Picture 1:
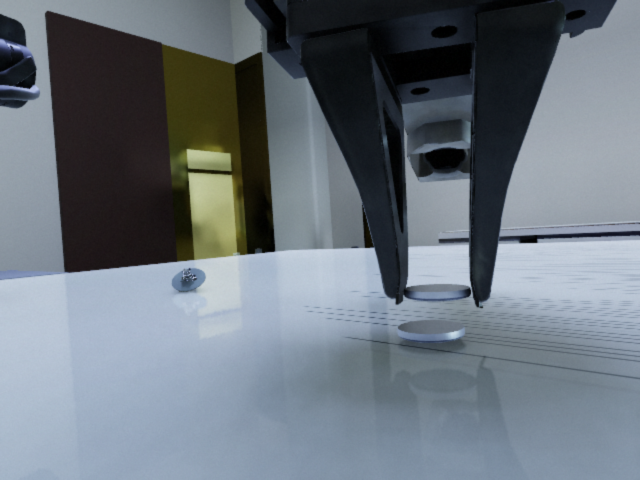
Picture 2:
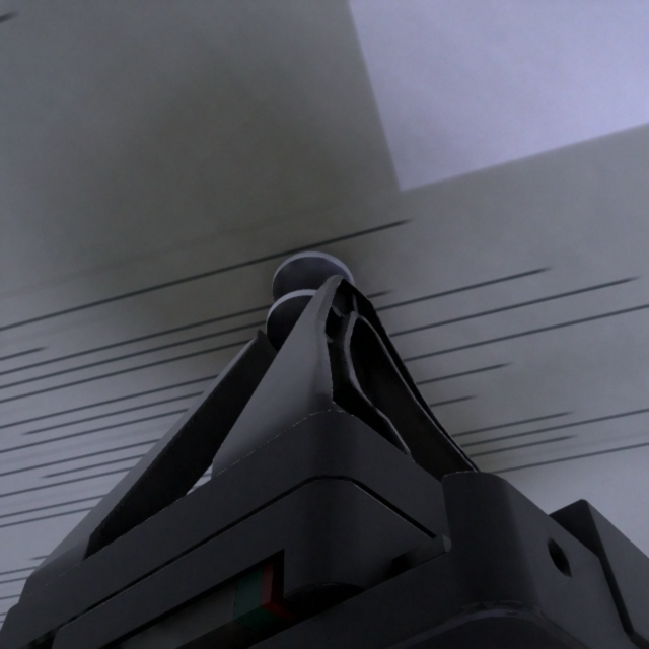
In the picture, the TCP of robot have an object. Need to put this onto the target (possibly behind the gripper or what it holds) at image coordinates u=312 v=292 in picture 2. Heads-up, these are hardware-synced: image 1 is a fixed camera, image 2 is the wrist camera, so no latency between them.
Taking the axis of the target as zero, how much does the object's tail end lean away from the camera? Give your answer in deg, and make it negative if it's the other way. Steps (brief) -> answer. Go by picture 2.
Leading end at [309, 322]
10 mm back along its center line: [307, 349]
If it were straight, that would be at [307, 349]
The difference has a component of 0.6 px farther from the camera
At about 3.61 px/mm, that's 0.6 / 3.61 = 0.2 mm
Its tail end leans asin(0.2 / 10) = 1° that way, so its leading end points closer to the camera
=> 1

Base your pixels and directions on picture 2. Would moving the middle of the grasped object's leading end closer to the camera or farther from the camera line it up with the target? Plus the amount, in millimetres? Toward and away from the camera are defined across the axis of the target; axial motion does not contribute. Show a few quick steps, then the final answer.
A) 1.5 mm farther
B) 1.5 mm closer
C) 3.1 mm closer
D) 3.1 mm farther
Picture 2: leading end at [309, 322], target at [312, 292]
Picture 1: leading end at [437, 297], target at [430, 326]
Let g be the gap along the axis, d the offset away from picture 2's camera, and s the offset to the right in picture 2
s ≈ -0.1 mm
In picture 2 it looks 7.1 mm out along the axis: 0.54 g + 0.84 d = 7.1
In picture 1 it looks 8.5 mm out along the axis: 0.98 g + 0.13 d + 0.17 s = 8.5
Solving: g = 8.3 mm, d = 3.1 mm
=> C

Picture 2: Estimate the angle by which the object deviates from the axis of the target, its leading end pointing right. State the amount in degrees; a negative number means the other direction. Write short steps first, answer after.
Leading end at [309, 322]
10 mm back along its center line: [307, 349]
If it were straight, that would be at [307, 349]
The difference has a component of 0.3 px right
At about 4.54 px/mm, that's 0.3 / 4.54 = 0.1 mm
Its tail end leans asin(0.1 / 10) = 1° that way, so its leading end points left
=> -1
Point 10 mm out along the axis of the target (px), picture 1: [428, 293]
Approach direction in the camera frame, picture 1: [0.07, 1.00, 0.02]
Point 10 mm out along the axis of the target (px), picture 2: [310, 316]
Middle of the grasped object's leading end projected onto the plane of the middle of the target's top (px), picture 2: [311, 303]
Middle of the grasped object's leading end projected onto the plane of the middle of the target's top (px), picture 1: [438, 324]
